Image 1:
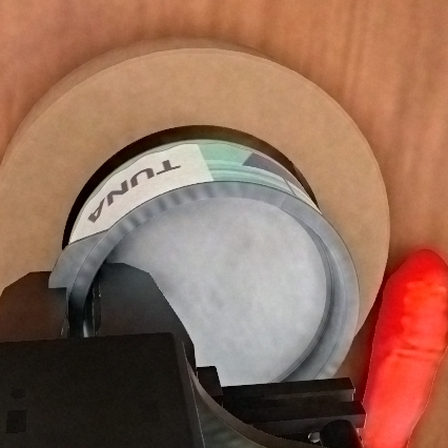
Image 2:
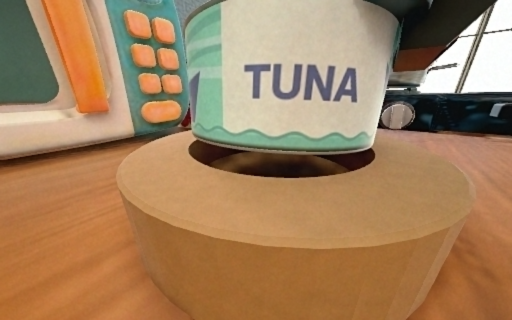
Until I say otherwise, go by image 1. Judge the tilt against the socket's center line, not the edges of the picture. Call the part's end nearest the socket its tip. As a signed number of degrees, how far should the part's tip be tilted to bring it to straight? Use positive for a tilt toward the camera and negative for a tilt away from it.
-3°
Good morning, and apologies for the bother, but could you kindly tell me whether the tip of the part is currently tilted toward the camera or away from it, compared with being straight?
Toward
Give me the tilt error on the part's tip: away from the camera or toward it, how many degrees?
Toward the camera, 3°
